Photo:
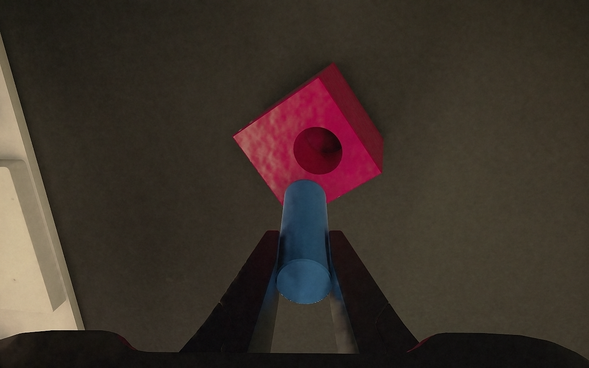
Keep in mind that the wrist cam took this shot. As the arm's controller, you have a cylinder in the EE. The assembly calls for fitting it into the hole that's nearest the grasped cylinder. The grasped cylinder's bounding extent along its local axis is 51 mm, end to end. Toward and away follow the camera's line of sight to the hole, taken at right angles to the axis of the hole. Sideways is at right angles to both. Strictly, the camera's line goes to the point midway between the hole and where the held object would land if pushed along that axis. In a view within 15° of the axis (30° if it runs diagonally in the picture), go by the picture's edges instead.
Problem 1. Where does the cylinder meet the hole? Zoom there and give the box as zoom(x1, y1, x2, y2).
zoom(120, 100, 350, 330)
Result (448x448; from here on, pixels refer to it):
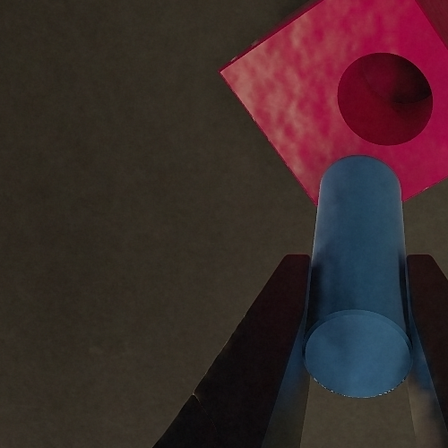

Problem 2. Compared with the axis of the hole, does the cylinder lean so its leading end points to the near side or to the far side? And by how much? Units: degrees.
near side, 1°

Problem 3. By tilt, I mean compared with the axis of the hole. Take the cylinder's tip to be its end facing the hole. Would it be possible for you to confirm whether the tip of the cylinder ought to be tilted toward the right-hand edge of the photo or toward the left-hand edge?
It ought to be tilted toward the right-hand edge.

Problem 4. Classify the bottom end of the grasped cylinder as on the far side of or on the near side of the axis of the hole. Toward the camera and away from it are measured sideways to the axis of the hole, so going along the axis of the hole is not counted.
far side

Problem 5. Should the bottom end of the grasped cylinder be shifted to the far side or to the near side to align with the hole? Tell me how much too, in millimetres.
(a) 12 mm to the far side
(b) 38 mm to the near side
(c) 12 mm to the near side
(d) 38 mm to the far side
c

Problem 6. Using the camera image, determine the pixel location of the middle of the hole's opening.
(384, 100)

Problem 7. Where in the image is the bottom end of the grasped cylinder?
(360, 190)

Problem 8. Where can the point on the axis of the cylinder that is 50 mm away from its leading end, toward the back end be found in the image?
(356, 353)

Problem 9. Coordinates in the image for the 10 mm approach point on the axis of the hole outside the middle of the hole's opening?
(377, 114)

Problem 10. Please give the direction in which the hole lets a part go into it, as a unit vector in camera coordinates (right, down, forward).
[0.20, -0.37, 0.91]

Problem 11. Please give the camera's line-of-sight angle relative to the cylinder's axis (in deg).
28°

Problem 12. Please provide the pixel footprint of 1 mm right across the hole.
4.7

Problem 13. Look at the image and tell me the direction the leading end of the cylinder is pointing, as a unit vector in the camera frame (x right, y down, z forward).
[0.03, -0.45, 0.89]

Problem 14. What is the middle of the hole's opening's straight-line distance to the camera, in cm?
18.1 cm

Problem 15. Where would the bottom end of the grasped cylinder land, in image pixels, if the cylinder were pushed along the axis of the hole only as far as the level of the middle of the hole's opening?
(376, 154)
